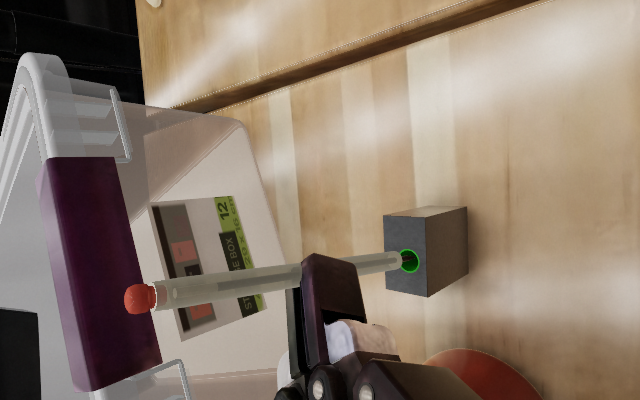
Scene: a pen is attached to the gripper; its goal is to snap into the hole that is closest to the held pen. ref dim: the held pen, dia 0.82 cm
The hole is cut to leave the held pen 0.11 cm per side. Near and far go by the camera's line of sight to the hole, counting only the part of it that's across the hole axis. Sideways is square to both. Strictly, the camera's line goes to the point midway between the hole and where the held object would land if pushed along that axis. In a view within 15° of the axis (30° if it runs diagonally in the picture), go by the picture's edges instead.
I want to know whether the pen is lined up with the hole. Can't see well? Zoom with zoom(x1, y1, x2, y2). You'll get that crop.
zoom(360, 190, 460, 290)
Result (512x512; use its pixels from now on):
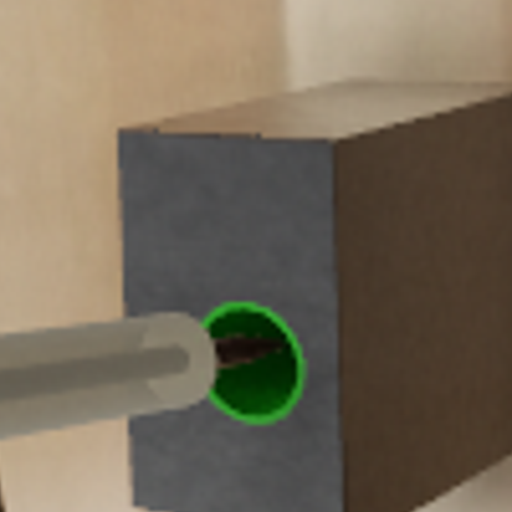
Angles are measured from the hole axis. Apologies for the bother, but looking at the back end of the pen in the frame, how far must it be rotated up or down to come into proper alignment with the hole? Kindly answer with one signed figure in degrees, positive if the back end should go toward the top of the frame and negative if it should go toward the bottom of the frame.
-8°
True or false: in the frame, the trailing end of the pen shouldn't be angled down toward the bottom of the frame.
False
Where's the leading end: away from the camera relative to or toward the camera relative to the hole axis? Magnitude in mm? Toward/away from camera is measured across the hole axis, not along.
Toward, 5 mm
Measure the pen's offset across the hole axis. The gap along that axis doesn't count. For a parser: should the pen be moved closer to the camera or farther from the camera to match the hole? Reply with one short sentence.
It should be moved farther from the camera.
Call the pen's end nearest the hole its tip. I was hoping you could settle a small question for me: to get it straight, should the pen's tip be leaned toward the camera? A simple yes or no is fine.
No
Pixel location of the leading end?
(281, 343)
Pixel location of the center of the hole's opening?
(248, 362)
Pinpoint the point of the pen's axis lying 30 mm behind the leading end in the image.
(75, 374)
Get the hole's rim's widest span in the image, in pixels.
113 px
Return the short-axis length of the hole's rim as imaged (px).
92 px
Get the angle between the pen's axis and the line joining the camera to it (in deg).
34 deg
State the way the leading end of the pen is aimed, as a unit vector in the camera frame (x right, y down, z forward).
[0.74, 0.02, 0.68]
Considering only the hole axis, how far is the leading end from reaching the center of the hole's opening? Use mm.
1 mm
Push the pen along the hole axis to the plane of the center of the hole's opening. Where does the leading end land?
(284, 342)
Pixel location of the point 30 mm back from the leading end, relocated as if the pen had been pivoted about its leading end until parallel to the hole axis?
(100, 417)
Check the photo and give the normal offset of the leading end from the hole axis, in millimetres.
5 mm
